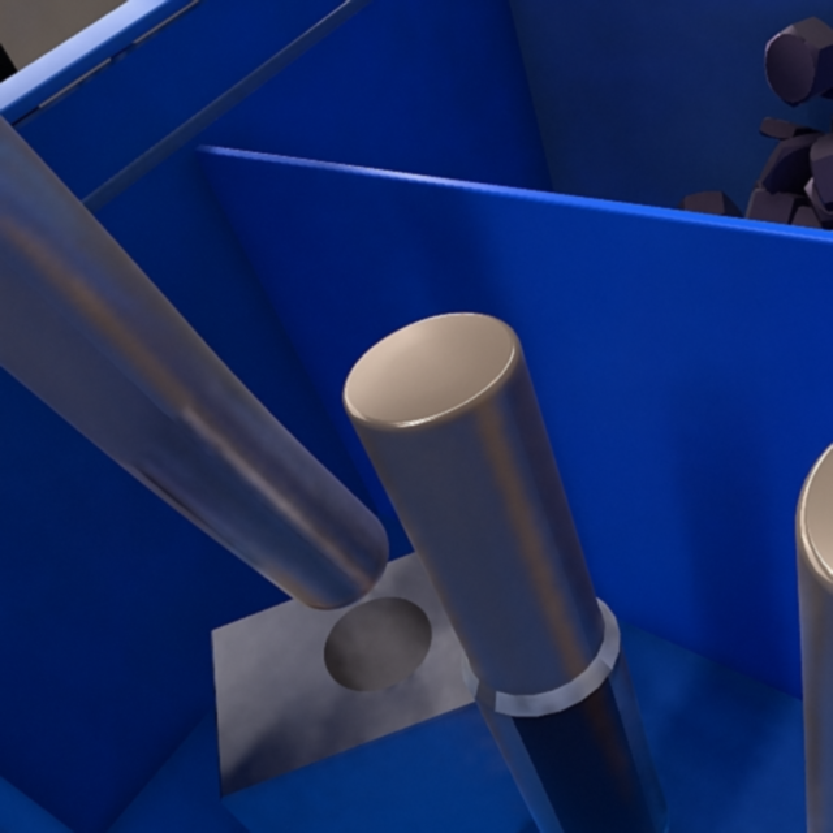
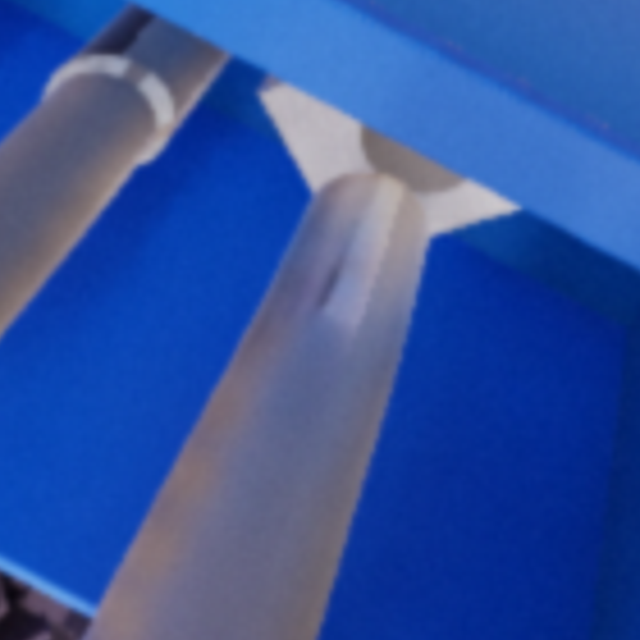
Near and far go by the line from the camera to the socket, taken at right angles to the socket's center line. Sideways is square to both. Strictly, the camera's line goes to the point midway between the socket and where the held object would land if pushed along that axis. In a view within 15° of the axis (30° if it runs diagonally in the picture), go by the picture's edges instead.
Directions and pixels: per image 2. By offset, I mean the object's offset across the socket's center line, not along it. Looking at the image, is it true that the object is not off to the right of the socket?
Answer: Yes

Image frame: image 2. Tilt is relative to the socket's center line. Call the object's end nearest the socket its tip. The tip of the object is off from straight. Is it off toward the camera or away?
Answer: away

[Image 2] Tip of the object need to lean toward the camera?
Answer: Yes

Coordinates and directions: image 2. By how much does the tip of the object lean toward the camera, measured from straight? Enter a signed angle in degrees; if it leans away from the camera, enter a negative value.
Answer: -11.2°
